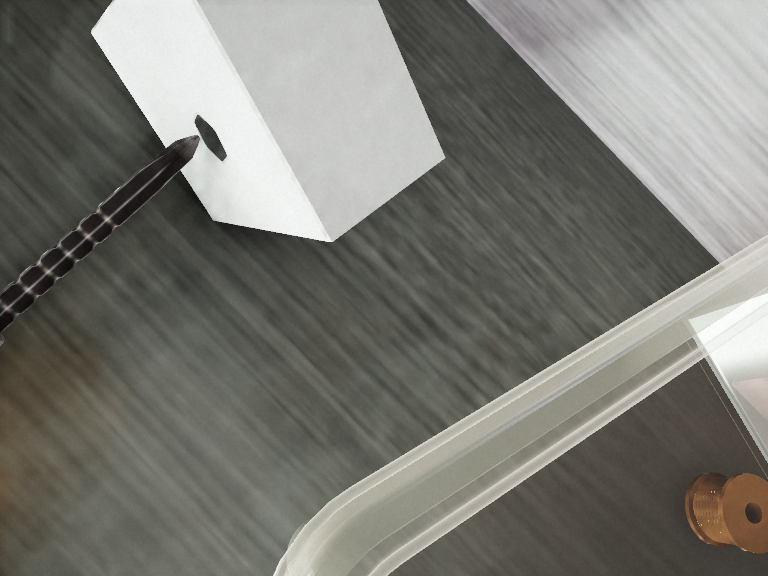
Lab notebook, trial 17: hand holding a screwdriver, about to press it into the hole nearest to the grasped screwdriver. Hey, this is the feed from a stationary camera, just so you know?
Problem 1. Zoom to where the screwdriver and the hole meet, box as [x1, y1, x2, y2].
[60, 50, 250, 240]
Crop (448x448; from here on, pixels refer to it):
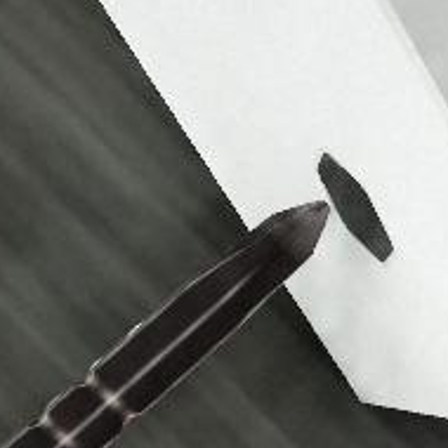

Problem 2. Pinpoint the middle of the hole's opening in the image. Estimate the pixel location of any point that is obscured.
[354, 208]

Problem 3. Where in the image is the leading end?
[326, 203]

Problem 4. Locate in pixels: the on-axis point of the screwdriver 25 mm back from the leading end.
[115, 391]

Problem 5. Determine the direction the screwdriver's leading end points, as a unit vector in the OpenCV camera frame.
[0.68, -0.71, 0.19]

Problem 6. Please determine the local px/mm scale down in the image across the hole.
11.5

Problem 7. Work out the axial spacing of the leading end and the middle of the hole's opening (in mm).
2.1 mm

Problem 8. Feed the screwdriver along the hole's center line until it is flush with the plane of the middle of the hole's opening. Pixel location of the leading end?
[345, 192]

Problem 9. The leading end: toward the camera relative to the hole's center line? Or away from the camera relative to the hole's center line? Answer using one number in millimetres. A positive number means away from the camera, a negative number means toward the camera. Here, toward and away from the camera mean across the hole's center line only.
-0.4

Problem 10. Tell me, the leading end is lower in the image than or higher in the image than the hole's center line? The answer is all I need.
higher

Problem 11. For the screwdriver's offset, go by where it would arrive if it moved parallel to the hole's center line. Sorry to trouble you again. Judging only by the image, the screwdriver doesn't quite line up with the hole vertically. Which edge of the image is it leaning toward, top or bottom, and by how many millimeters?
Top, 1.6 mm

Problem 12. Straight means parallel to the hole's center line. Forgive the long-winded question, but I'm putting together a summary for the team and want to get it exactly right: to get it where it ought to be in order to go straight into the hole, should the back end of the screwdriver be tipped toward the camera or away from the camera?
Toward

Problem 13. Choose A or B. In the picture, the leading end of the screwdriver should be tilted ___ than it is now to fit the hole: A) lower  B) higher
A

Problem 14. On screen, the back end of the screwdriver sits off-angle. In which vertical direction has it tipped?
Down

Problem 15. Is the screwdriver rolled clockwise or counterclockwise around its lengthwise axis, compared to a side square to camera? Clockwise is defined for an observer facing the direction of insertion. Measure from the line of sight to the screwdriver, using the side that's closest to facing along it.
clockwise
